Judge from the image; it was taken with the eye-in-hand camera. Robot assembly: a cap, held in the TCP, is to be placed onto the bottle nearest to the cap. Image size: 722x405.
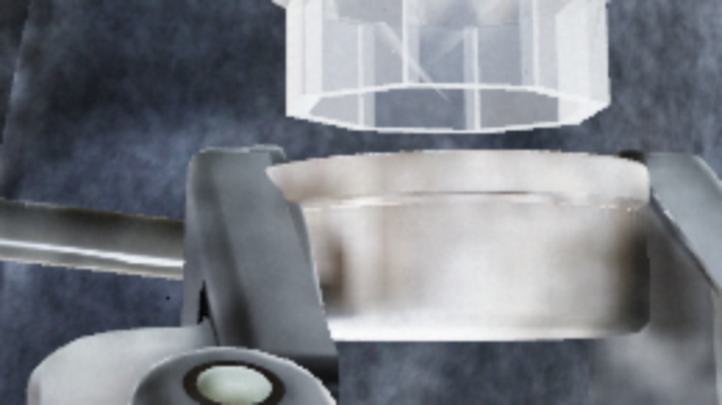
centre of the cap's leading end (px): (449, 171)
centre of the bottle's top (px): (444, 109)
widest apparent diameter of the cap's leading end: 388 px
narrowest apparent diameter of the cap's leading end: 40 px
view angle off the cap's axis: 84.0°
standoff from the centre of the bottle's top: 3.5 mm
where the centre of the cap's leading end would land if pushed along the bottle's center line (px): (448, 124)

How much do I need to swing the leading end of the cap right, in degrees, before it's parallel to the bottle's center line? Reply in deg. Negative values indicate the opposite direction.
1.2

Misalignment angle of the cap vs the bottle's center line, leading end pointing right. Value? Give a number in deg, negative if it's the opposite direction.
-1.2

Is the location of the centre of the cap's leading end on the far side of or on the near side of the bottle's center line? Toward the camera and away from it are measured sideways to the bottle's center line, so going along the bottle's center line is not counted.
far side

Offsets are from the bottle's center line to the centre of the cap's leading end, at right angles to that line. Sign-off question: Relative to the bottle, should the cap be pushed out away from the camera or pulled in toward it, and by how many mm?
In toward the camera, 7.0 mm

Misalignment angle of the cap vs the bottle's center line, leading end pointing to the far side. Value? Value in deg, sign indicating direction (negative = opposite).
-1.6

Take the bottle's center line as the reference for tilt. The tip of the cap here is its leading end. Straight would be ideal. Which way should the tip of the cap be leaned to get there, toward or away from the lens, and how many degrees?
Away from the lens, 1.6°
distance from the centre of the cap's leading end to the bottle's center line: 7.0 mm
